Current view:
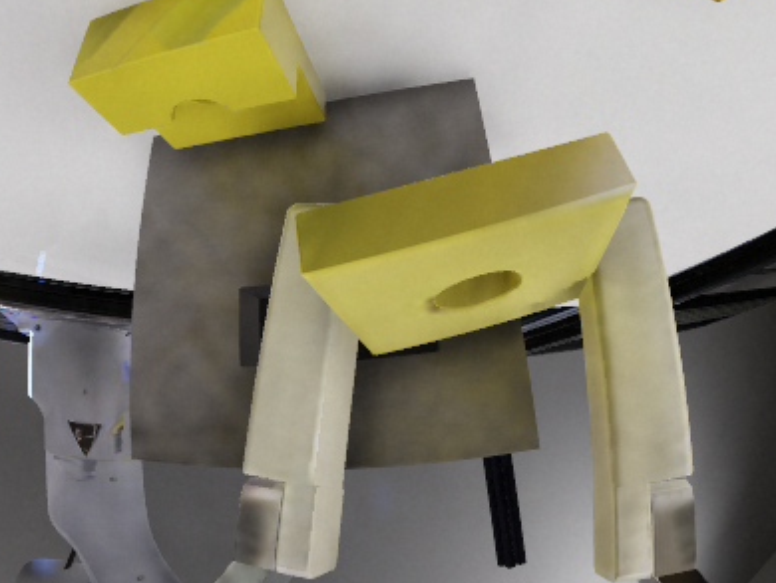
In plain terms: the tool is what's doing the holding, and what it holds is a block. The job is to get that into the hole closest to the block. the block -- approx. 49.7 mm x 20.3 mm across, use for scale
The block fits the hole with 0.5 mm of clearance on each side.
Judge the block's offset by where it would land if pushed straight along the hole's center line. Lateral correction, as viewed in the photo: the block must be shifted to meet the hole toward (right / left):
Left

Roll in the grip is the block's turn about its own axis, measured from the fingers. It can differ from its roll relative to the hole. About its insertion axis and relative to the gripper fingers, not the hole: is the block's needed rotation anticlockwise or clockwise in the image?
clockwise

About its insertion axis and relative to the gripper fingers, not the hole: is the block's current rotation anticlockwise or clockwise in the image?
anticlockwise

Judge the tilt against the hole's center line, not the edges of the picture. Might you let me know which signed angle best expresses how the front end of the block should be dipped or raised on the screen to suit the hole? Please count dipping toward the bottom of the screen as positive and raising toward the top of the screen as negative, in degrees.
-7°

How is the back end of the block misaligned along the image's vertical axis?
Tilted up

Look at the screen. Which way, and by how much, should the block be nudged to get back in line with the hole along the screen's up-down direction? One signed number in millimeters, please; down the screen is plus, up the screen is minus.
+6 mm

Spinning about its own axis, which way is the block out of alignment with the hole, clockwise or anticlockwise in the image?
It's out anticlockwise.
